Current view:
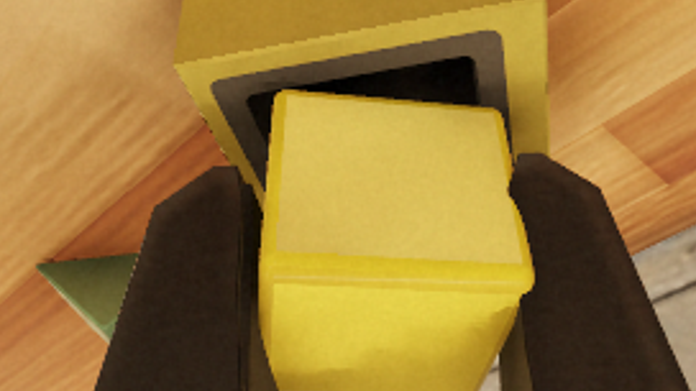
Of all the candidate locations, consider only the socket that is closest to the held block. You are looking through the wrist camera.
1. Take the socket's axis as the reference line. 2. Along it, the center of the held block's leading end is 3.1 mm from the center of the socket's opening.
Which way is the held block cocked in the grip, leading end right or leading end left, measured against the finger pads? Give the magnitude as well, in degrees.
0°
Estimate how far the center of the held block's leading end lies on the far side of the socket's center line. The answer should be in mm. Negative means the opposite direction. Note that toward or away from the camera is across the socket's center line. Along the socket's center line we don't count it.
0
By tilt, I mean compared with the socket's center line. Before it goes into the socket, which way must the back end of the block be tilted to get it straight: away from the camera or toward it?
The back end must be tilted 3° away from the camera.
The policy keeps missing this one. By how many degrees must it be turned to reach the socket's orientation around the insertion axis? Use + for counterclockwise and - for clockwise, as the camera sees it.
19°
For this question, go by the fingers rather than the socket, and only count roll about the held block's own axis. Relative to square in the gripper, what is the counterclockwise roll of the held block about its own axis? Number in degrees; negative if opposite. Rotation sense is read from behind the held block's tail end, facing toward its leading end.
-10
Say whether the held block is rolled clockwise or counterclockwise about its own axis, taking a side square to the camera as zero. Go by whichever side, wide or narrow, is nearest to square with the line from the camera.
clockwise
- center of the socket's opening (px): (380, 149)
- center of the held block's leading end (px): (377, 167)
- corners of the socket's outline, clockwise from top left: (242, 96), (474, 53), (493, 193), (306, 224)
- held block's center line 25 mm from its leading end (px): (383, 315)
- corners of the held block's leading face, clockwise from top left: (275, 82), (502, 102), (457, 234), (270, 223)
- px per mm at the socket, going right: 6.9
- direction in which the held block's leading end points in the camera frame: [-0.06, -0.77, 0.63]
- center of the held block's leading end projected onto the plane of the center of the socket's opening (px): (376, 151)
